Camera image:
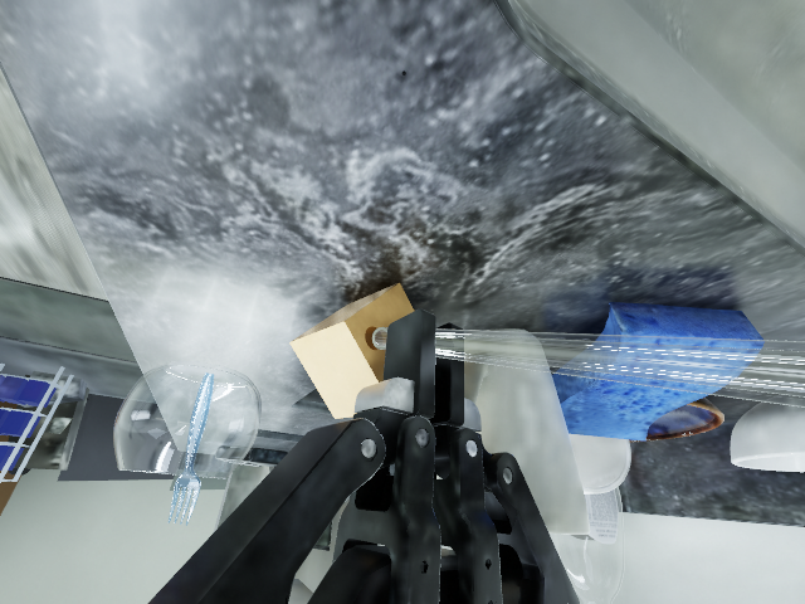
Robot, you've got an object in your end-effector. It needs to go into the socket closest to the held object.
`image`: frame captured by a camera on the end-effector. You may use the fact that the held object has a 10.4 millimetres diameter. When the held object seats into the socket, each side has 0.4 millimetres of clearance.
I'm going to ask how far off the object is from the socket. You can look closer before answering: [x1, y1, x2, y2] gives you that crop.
[310, 280, 440, 410]
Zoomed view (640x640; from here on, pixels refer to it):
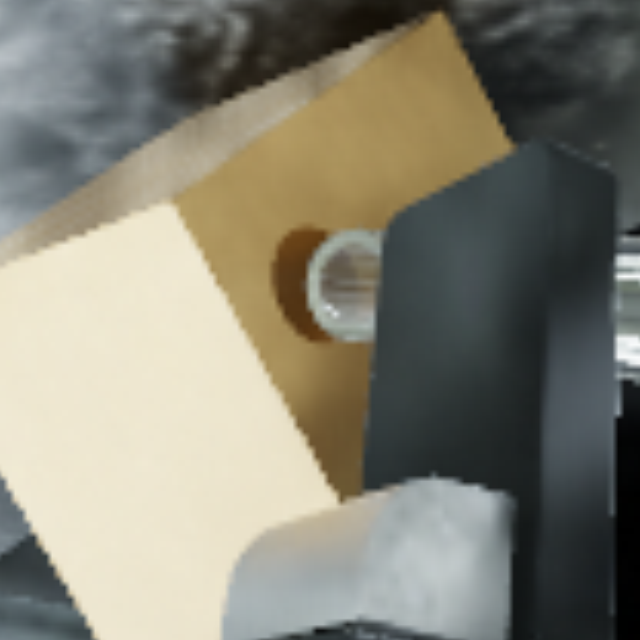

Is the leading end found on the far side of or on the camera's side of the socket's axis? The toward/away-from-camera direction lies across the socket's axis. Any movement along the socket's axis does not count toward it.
Far side

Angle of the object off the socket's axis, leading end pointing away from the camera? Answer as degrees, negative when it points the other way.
17.1

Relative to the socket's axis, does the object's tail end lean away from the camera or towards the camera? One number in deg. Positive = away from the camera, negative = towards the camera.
-17.1

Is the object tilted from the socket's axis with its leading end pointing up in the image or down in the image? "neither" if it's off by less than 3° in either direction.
Up

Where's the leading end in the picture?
(352, 284)

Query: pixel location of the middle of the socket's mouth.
(317, 284)

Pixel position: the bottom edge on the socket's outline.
(334, 342)

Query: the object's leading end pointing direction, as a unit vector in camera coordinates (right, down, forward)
[-0.56, 0.04, 0.82]

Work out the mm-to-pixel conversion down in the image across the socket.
10.7

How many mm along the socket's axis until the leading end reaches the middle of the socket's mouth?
2.0 mm

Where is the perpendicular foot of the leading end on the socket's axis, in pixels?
(331, 280)

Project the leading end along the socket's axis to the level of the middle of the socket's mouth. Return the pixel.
(337, 288)
